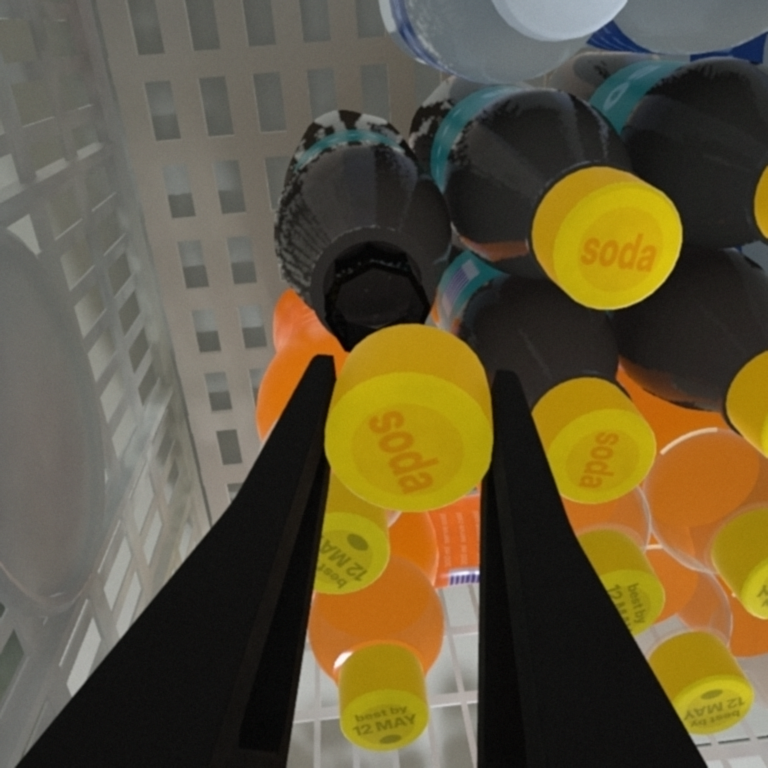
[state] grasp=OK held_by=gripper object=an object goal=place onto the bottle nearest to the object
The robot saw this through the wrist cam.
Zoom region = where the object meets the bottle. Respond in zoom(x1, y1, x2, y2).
zoom(230, 200, 550, 520)
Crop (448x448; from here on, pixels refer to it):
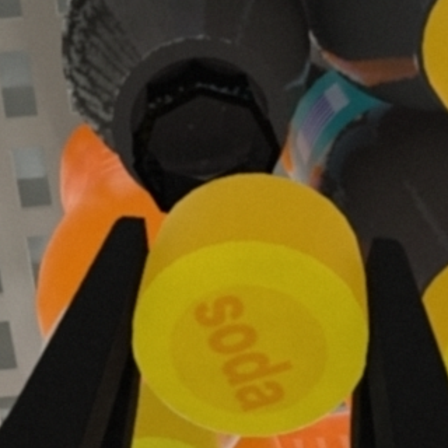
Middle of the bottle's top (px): [207, 158]
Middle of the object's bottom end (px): [255, 268]
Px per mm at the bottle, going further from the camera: 6.0
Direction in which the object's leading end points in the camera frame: [0.08, -0.49, 0.87]
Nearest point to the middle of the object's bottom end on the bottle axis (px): [222, 237]
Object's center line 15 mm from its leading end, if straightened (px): [269, 327]
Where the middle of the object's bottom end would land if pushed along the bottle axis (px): [235, 186]

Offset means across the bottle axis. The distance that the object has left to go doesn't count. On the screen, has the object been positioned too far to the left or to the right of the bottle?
It has been positioned too far to the right.

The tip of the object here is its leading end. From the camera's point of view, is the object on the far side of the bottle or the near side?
The far side
